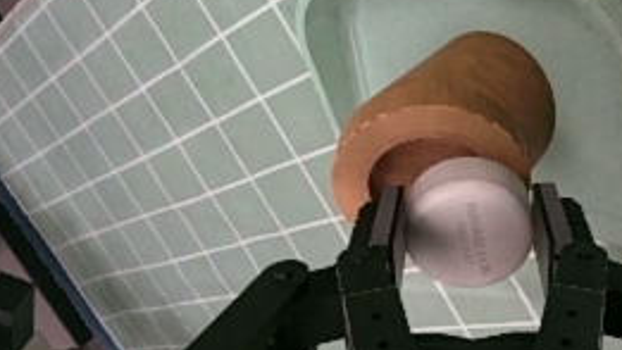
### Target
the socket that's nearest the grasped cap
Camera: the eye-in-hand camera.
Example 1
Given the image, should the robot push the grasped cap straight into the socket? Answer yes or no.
No. Swing the grasped cap's rear end 8° away from the viewer, pivoting on its leading end. Shift the grasped cap 12 mm to the left and 4 mm toward the viewer. Then guide it straight in.

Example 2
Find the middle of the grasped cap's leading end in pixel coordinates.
(468, 209)

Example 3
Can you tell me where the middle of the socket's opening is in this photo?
(431, 188)

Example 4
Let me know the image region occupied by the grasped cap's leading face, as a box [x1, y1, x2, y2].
[405, 156, 530, 259]

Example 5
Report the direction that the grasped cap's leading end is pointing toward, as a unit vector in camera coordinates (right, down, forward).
[0.00, -0.42, 0.91]

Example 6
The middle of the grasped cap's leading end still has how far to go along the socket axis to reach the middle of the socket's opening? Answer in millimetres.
6 mm

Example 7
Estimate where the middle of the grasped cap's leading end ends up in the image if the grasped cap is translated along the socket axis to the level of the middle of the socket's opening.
(467, 196)

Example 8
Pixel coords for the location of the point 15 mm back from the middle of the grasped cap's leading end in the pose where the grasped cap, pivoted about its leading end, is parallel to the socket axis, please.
(469, 243)

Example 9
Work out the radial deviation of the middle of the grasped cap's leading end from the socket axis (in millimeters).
13 mm
